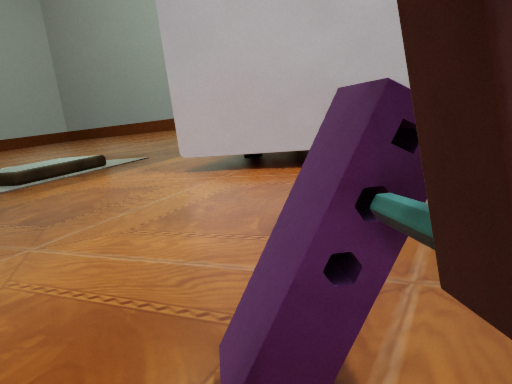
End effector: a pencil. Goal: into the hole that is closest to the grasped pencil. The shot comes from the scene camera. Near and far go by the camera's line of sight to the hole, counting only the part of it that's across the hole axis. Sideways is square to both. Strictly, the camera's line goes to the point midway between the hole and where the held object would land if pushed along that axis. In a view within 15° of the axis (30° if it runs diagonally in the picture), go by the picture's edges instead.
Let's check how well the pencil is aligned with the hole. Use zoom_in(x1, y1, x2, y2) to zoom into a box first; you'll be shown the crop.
zoom_in(300, 120, 450, 270)
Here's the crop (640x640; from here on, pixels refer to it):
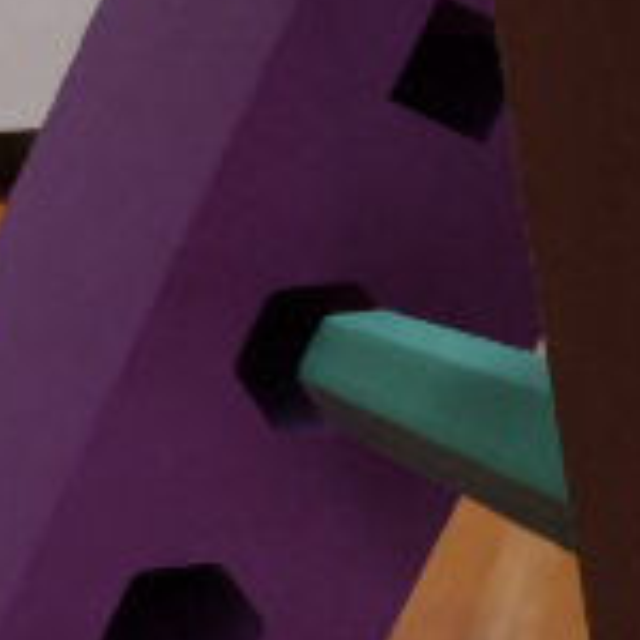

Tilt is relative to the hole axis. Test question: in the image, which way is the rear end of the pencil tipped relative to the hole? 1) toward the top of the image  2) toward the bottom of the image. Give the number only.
1

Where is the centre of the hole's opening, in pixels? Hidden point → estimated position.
(319, 360)

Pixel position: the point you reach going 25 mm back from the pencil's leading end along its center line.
(503, 427)

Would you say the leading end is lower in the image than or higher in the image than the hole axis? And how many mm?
Higher, 0.8 mm

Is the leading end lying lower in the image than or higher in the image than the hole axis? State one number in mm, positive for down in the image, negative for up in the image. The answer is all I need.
-0.8

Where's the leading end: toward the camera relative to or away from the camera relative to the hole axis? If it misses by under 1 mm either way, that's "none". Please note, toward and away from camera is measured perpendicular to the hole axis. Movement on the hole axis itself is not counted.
Toward

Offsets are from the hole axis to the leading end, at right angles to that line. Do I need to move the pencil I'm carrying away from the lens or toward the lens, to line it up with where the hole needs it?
I need to move it away from the lens.

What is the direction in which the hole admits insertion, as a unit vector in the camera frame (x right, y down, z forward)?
[-0.11, -0.19, 0.98]

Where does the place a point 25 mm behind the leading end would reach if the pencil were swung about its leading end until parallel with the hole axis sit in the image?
(542, 466)

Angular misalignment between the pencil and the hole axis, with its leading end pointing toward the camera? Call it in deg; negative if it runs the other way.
-7

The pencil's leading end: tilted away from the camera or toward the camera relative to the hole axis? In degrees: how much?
Away, 7°

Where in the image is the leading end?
(357, 368)

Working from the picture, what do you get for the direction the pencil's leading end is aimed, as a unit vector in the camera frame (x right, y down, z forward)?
[-0.01, -0.10, 1.00]

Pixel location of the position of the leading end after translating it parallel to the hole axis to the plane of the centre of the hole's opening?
(294, 334)

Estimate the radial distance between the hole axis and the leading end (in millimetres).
2.9 mm
